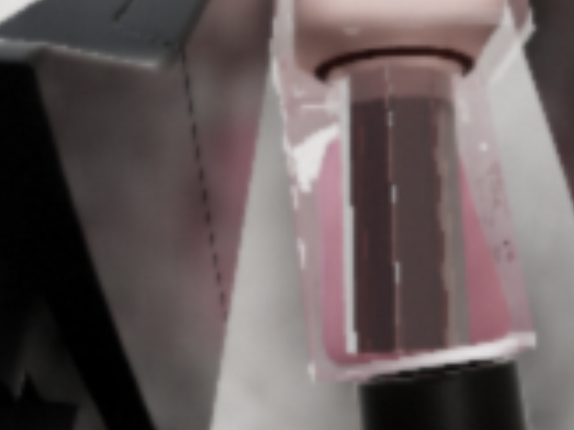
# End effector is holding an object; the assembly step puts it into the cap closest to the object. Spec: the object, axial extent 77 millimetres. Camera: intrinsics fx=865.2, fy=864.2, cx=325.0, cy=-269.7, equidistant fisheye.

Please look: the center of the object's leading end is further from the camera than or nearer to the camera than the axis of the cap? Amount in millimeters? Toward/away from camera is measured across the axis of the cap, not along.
Can't tell exactly from this view: probably between 14.0 mm nearer and 10.0 mm further. A closer look or another angle would help.

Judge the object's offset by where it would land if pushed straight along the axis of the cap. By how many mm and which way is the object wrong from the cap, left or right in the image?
2.5 mm left

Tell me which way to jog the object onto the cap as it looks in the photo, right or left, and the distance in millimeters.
Right, 2.5 millimeters

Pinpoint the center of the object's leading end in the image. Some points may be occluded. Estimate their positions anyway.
(408,350)

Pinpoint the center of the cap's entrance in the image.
(435,369)

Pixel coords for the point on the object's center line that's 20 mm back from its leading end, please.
(400,173)

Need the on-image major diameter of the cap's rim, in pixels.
140

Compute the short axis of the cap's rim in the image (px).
8

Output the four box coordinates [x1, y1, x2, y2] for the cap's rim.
[366, 357, 504, 380]

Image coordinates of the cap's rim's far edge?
(434,366)

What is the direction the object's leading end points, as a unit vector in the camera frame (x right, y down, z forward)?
[0.02, 0.77, -0.63]

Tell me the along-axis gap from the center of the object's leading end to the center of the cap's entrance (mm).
2.5

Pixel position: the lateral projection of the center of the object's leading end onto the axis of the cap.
(432,347)

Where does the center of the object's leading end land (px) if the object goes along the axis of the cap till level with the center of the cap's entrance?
(411,373)

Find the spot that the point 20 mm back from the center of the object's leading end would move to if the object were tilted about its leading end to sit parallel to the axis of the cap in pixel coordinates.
(383,174)
